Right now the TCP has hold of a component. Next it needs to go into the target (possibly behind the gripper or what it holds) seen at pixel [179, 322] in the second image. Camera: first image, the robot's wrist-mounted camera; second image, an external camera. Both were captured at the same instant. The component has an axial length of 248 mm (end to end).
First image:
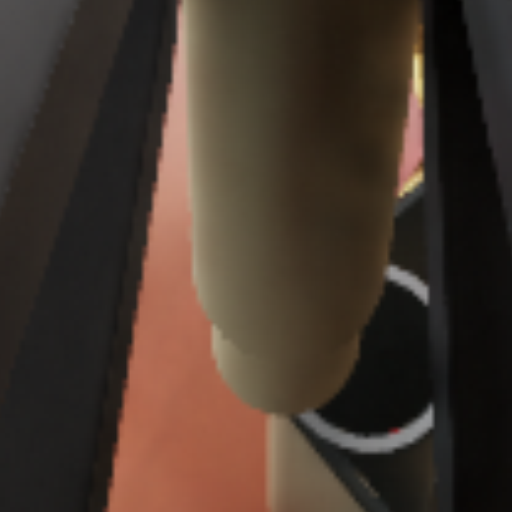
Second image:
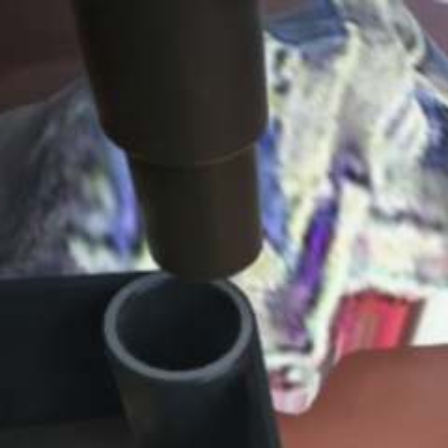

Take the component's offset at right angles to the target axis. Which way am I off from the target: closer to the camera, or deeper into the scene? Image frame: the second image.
Deeper into the scene.
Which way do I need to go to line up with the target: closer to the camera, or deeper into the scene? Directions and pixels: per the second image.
Closer to the camera.
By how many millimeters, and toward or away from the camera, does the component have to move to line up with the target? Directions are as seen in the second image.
7.0 mm toward the camera.
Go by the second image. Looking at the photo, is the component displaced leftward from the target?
No
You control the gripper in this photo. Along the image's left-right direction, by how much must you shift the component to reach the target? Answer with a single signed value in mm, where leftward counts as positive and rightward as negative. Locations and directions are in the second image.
+4.0 mm
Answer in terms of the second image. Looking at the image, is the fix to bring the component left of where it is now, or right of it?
The fix is to bring it left.
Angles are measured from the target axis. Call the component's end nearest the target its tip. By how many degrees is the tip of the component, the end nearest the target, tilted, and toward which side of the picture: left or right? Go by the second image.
4° to the right
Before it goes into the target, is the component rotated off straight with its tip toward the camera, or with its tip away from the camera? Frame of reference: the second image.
It's rotated with its tip toward the camera.
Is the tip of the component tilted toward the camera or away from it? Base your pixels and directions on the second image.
toward
